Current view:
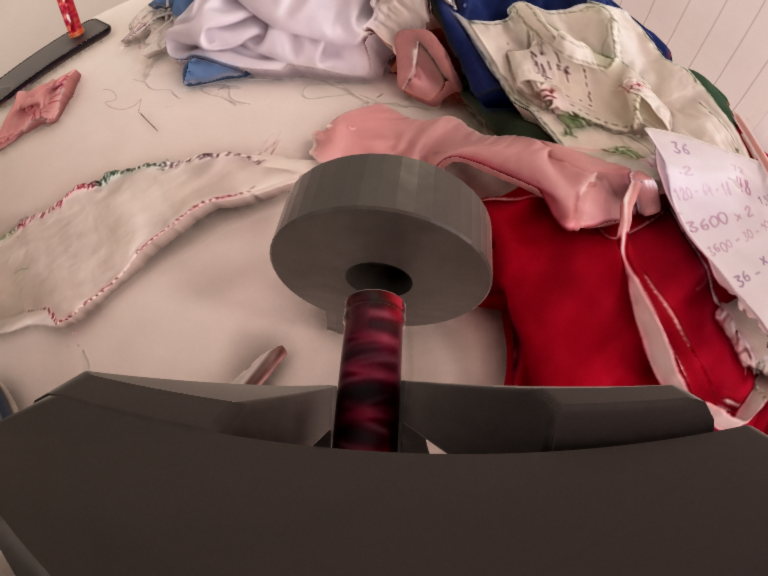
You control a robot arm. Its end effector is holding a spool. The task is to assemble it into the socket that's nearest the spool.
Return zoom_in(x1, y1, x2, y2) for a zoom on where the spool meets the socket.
zoom_in(240, 190, 530, 480)
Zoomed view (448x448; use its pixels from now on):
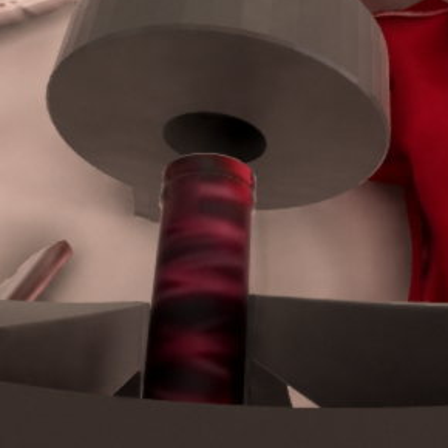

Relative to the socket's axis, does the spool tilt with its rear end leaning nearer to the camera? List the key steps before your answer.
If it were straight, the spool would be seen about 64° from end-on
It's seen about 61° from end-on
Its rear end leans 64 - 61 = 3° nearer to the camera, so its leading end points further from the camera
Answer: Yes

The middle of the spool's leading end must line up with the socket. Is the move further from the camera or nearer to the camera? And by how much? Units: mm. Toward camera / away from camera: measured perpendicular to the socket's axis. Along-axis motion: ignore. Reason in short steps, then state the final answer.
Leading end at (209, 174), socket at (214, 140)
Gap along the axis ≈ 8.2 mm
Pushed straight in, it lands at (215, 136)
Its miss has a component of 4.1 px nearer to the camera
Scale that way ≈ 2.51 px/mm
Offset = 4.1 / 2.51 = 1.6 mm
Answer: Further, 1.6 mm

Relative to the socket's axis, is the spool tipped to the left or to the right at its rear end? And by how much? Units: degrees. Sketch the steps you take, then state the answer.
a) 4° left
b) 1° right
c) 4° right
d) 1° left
Leading end at (209, 174)
30 mm back along its center line: (198, 329)
If it were straight, that would be at (186, 330)
The difference has a component of 11.8 px to the right
At about 5.92 px/mm, that's 11.8 / 5.92 = 2.0 mm
Its rear end leans asin(2.0 / 30) = 4° that way, so its leading end points to the left
Answer: c
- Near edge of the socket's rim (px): (218, 113)
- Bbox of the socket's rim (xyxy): [162, 111, 266, 165]
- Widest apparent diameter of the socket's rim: 105 px
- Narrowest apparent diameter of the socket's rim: 52 px
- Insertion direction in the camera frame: [0.13, -0.87, 0.48]
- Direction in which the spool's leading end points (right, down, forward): [0.06, -0.86, 0.51]
